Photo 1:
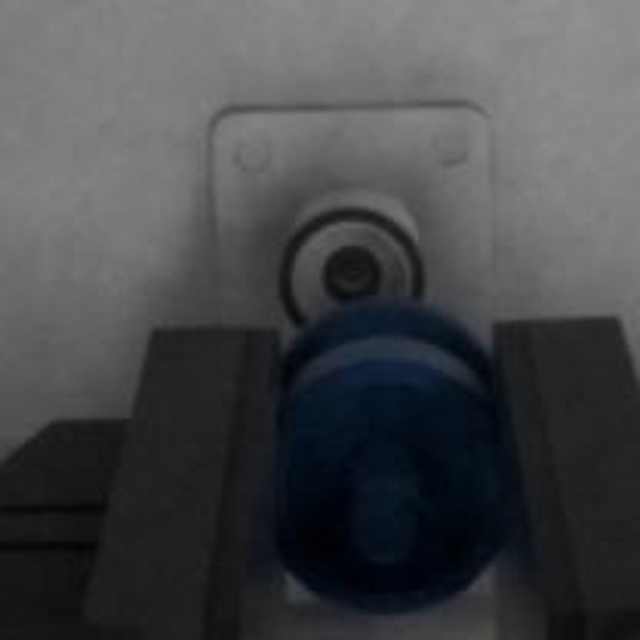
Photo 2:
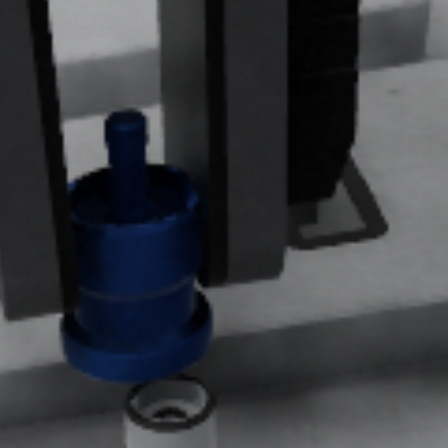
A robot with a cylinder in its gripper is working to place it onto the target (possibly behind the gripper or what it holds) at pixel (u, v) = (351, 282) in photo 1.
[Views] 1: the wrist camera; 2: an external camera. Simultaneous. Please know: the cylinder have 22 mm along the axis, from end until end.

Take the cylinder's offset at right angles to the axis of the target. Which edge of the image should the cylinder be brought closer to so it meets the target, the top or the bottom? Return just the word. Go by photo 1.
top
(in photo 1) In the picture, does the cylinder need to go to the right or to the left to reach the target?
It needs to go to the left.
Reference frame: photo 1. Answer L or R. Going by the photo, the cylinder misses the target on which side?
R
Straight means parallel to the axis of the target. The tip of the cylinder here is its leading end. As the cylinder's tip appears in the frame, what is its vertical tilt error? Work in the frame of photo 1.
Tip tilted up
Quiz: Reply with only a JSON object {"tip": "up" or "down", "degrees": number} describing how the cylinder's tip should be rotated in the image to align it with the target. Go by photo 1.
{"tip": "down", "degrees": 4}
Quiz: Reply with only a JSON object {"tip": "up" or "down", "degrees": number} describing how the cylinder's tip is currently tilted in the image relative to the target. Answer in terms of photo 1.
{"tip": "up", "degrees": 4}
